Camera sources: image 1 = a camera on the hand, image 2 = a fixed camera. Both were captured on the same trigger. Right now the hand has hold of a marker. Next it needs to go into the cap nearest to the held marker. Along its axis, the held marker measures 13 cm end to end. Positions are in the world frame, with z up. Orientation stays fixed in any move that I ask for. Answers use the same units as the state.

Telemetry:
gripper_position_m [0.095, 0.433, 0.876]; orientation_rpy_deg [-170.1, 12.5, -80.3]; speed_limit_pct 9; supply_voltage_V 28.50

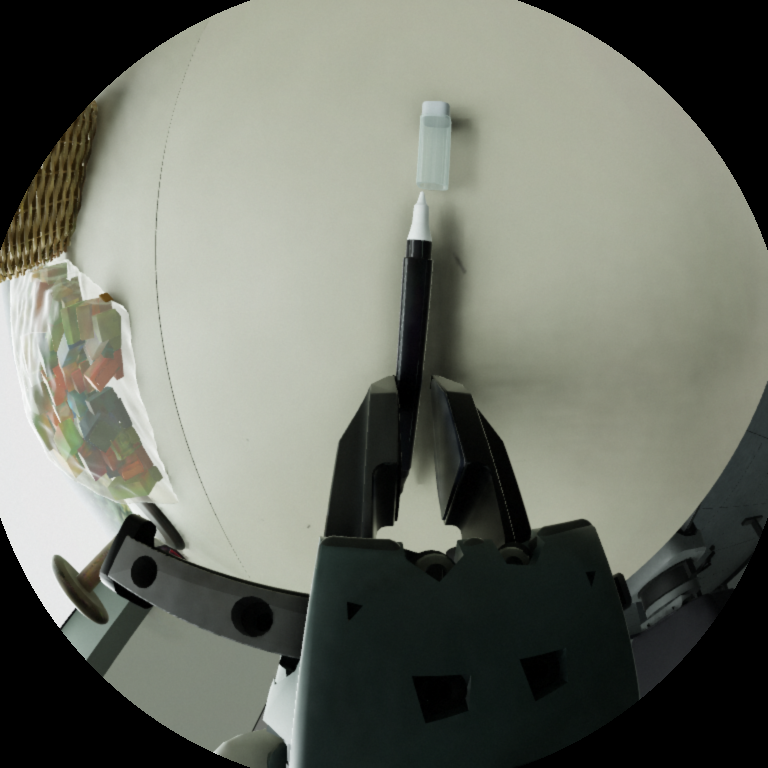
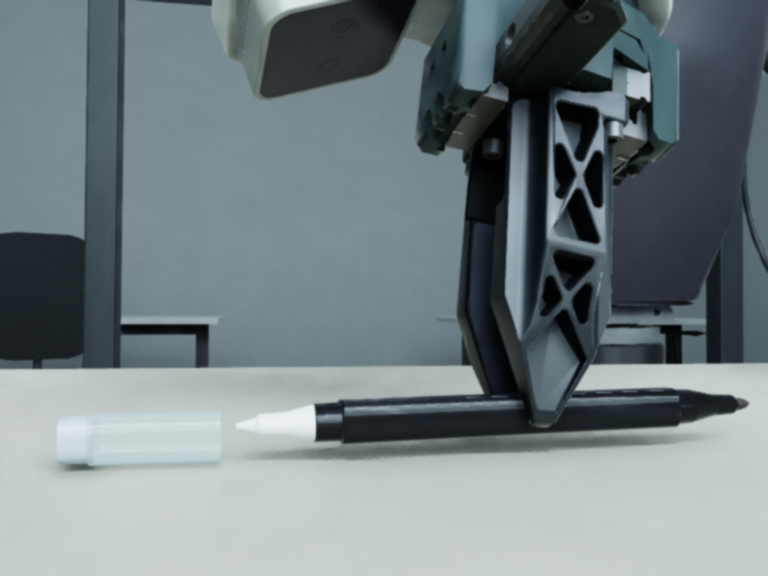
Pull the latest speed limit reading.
9%
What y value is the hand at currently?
0.433 m
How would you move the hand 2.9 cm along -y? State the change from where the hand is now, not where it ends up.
[0.000, -0.029, 0.000]
